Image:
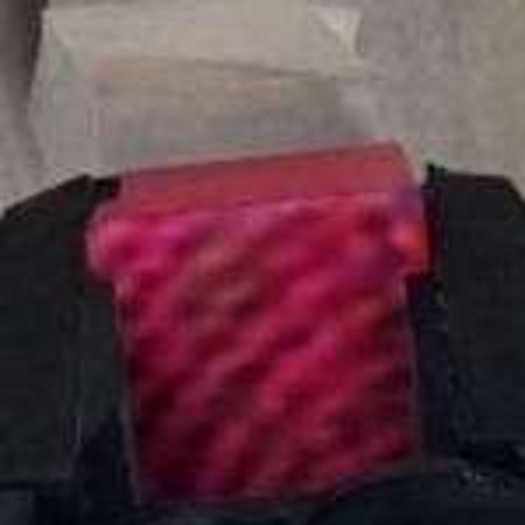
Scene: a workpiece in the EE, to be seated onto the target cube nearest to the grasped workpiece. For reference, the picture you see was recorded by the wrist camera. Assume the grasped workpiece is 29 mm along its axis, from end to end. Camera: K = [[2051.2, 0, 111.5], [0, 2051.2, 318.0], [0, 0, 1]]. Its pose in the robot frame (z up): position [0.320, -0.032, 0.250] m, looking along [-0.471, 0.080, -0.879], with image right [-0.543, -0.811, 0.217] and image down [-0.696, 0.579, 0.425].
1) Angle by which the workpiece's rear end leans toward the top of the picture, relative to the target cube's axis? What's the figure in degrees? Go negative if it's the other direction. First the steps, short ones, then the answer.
Leading end at [274, 299]
20 mm back along its center line: [271, 347]
If it were straight, that would be at [337, 391]
The difference has a component of 43.5 px toward the top of the picture
At about 9.91 px/mm, that's 43.5 / 9.91 = 4.4 mm
Its rear end leans asin(4.4 / 20) = 13° that way, so its leading end points toward the bottom of the picture
Answer: 13
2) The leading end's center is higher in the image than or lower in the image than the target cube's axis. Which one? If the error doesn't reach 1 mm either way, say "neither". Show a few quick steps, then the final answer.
Leading end at [274, 299], target cube at [238, 218]
Gap along the axis ≈ 13.0 mm
Pushed straight on, it lands at [238, 247]
Its miss has a component of 28.7 px toward the bottom of the picture
Scale that way ≈ 8.83 px/mm
Offset = 28.7 / 8.83 = 3.3 mm
Answer: Lower
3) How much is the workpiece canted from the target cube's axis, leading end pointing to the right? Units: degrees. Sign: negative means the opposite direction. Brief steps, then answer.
Leading end at [274, 299]
20 mm back along its center line: [271, 347]
If it were straight, that would be at [337, 391]
The difference has a component of 63.4 px to the left
At about 10.72 px/mm, that's 63.4 / 10.72 = 5.9 mm
Its rear end leans asin(5.9 / 20) = 17° that way, so its leading end points to the right
Answer: 17
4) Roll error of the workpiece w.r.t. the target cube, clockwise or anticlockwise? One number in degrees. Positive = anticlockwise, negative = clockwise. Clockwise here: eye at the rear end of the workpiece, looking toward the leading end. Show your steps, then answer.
Across its leading end, its midline runs from [131, 314] to [418, 284]
Matched to the target cube, that would run from [130, 299] to [419, 298]
So it's rolled about 6° anticlockwise
Answer: 6
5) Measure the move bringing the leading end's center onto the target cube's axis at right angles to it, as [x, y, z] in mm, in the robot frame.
[2.7, -1.8, 0.0]
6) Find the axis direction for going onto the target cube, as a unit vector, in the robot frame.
[0.00, 0.00, -1.00]
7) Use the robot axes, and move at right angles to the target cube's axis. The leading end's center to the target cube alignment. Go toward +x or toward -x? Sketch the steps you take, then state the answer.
Move to the right ≈ 0.0 mm, along [-0.56, -0.83, 0.00]
Move toward the bottom of the picture ≈ -3.2 mm, along [-0.83, 0.56, 0.00]
x: 0.0 × -0.56 + -3.2 × -0.83 = 2.7 mm
Answer: +x
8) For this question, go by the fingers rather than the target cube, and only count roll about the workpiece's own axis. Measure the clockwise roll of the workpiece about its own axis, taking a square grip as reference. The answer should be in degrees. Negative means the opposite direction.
-2
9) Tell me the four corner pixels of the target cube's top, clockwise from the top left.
[95, 95], [383, 71], [370, 331], [99, 360]
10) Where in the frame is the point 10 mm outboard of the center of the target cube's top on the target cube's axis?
[266, 257]
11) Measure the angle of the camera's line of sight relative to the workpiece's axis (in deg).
13
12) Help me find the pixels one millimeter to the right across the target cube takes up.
9.3
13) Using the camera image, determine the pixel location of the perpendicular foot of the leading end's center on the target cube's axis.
[274, 269]
